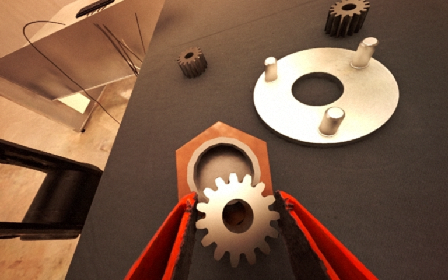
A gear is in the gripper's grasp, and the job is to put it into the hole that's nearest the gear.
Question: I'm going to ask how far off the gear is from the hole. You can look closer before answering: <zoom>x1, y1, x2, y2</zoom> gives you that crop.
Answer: <zoom>130, 70, 340, 280</zoom>
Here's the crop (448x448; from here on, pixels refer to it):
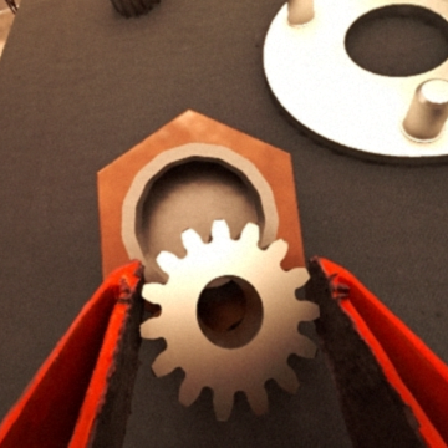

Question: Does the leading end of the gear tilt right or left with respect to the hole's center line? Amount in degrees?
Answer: Left, 0.3°

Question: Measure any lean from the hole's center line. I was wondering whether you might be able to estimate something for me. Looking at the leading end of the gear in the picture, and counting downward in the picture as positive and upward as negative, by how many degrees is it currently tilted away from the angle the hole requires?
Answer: +12.8°

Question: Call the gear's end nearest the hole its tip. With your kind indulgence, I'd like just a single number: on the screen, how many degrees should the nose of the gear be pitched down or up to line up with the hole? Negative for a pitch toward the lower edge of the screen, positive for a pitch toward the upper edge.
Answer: +12.8°

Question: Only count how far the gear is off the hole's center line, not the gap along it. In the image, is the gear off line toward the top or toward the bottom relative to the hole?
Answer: Toward the bottom

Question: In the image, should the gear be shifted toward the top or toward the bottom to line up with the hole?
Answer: Toward the top

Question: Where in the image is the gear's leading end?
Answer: x=221, y=303

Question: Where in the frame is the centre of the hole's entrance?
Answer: x=199, y=220

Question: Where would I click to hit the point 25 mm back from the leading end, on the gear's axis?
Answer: x=229, y=310

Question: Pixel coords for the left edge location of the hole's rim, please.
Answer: x=133, y=220

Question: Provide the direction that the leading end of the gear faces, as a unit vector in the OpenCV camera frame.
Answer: [-0.02, 0.35, 0.94]

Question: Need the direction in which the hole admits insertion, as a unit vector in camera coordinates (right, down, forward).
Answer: [-0.01, 0.14, 0.99]

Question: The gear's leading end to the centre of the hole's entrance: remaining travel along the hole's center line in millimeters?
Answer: Unclear from nearly end-on: about 0 to 9 mm. A look from the side would settle it.

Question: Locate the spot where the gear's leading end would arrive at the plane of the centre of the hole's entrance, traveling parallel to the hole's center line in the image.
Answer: x=220, y=297

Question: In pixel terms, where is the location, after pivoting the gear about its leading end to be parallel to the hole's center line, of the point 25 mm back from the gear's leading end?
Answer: x=229, y=336
